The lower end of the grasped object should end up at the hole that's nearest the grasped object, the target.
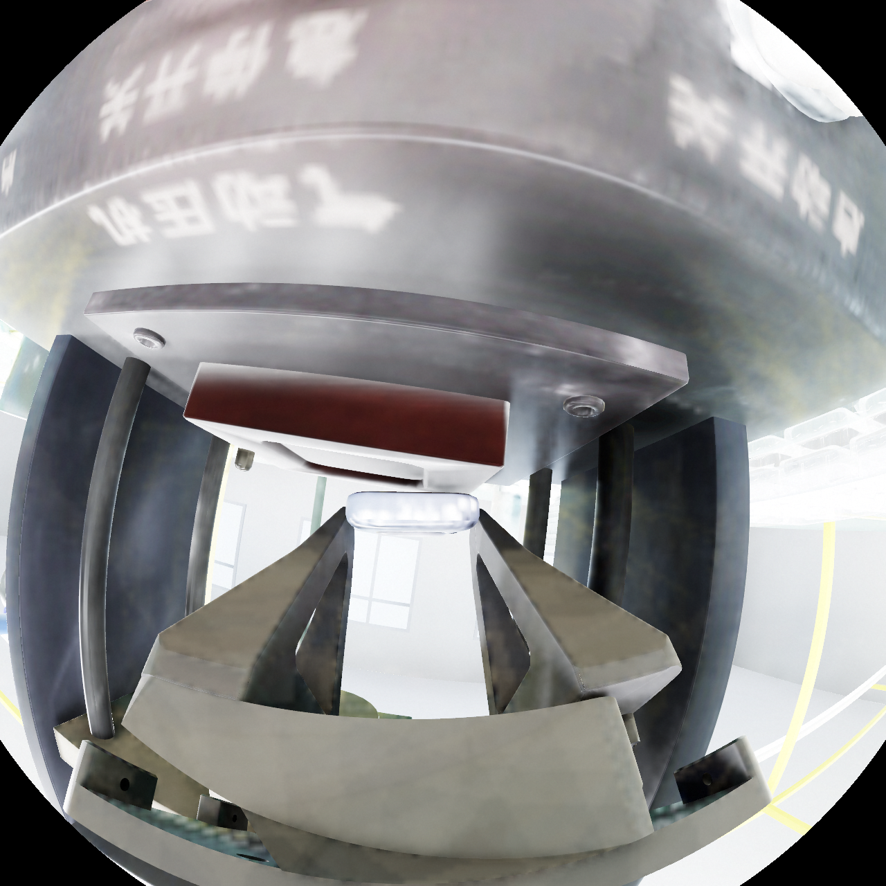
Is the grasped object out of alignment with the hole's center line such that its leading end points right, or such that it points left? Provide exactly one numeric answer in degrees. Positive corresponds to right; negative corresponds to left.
-7.7
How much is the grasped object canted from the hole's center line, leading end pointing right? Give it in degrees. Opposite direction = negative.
-7.7
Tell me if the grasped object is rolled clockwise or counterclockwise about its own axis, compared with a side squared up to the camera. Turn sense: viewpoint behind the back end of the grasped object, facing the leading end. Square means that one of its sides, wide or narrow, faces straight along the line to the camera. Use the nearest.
Clockwise
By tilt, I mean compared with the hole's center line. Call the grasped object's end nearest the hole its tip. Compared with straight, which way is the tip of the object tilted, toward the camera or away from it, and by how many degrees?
Away from the camera, 3.3°
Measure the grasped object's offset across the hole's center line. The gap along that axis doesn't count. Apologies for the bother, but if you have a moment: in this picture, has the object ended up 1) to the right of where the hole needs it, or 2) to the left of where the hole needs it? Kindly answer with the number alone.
1
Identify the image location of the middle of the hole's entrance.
[352, 469]
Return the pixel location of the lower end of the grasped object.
[411, 500]
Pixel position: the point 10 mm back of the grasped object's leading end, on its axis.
[411, 531]
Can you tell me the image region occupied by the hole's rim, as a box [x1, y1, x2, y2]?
[250, 437, 429, 490]
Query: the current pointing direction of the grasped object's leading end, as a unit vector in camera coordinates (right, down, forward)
[0.00, -0.96, 0.28]
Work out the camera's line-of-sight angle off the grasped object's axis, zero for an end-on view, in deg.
83.1 deg
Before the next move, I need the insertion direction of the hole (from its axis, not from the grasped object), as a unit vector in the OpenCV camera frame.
[0.14, -0.96, 0.24]
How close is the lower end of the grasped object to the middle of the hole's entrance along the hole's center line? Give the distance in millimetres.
6.3 mm
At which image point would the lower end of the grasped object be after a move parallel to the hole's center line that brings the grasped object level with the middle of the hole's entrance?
[414, 482]
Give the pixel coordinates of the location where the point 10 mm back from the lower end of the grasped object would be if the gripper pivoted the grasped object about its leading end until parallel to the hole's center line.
[406, 531]
